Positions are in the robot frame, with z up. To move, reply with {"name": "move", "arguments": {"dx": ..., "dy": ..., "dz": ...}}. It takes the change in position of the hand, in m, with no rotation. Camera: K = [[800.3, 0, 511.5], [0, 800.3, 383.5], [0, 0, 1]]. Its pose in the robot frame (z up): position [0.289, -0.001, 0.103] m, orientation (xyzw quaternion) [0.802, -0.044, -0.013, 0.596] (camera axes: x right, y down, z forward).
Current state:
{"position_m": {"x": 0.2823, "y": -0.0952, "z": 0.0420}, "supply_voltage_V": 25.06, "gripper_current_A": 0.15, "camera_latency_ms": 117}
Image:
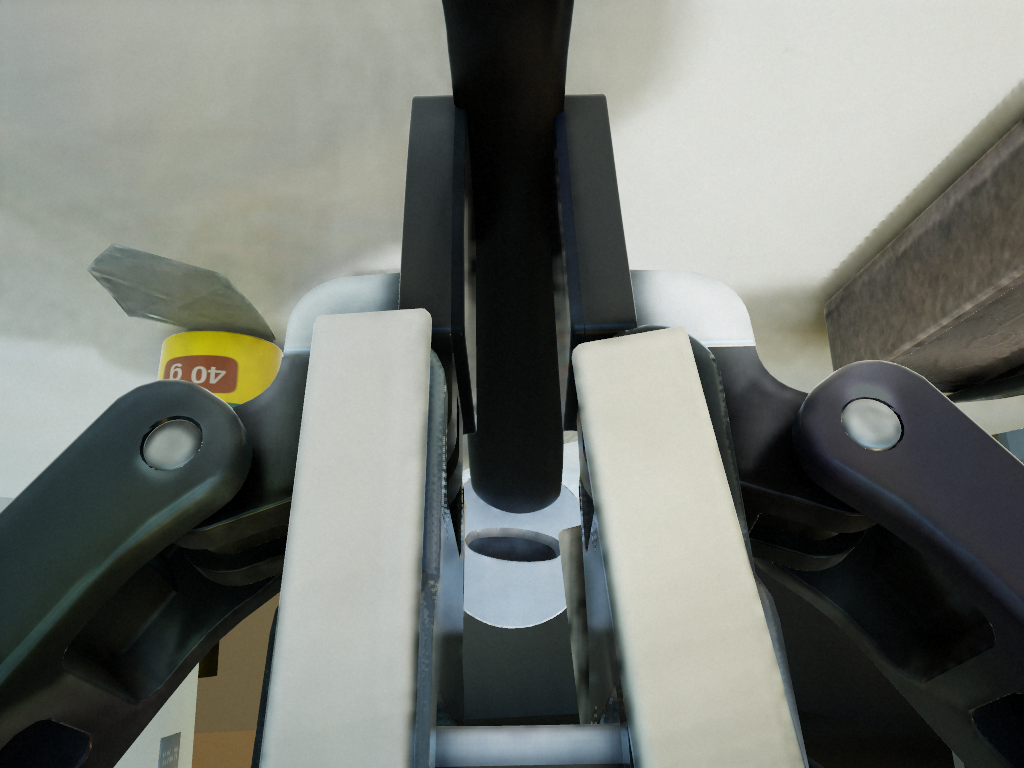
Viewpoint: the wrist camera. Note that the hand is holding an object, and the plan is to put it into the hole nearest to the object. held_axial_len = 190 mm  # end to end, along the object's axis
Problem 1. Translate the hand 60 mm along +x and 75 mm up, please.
{"name": "move", "arguments": {"dx": 0.0600, "dy": 0.0000, "dz": 0.0750}}
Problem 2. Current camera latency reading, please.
117 ms
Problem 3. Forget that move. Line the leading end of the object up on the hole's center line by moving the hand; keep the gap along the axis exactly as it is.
{"name": "move", "arguments": {"dx": -0.0003, "dy": 0.0000, "dz": 0.0065}}
